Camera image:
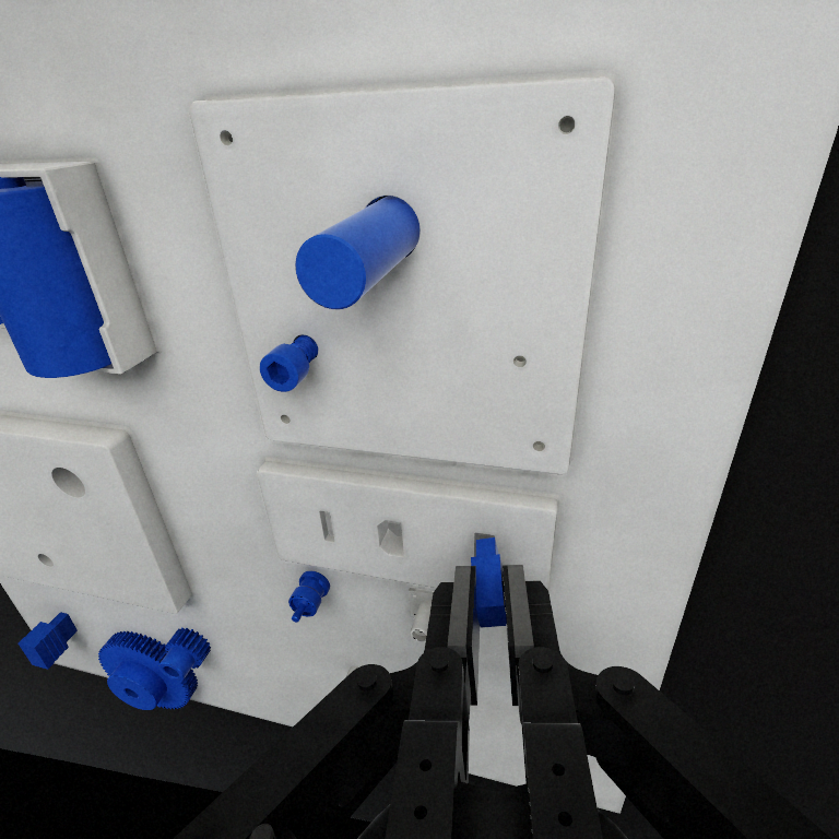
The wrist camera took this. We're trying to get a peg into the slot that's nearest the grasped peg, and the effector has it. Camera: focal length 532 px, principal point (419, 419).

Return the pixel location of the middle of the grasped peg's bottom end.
(490, 557)

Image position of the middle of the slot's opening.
(484, 553)

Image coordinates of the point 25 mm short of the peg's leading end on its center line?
(491, 615)

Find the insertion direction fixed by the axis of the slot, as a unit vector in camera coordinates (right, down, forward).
[0.26, -0.51, 0.82]

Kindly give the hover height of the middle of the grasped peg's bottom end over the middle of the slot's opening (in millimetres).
7.2 mm

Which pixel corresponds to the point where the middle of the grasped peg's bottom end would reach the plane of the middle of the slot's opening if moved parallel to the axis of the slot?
(492, 543)

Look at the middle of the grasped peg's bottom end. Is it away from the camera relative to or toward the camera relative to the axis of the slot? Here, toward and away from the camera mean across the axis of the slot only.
toward

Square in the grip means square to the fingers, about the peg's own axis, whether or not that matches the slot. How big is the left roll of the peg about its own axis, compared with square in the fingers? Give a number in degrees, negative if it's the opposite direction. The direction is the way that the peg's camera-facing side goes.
7

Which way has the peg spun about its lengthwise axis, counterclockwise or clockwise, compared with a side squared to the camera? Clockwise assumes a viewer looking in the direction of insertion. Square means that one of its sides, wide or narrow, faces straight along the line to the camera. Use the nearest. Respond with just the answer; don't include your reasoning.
counterclockwise

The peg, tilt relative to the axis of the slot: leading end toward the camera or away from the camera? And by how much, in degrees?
away, 1°

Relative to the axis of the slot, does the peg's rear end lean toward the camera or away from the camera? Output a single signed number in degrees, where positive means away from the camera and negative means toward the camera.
-1

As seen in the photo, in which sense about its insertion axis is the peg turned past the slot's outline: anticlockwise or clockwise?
anticlockwise
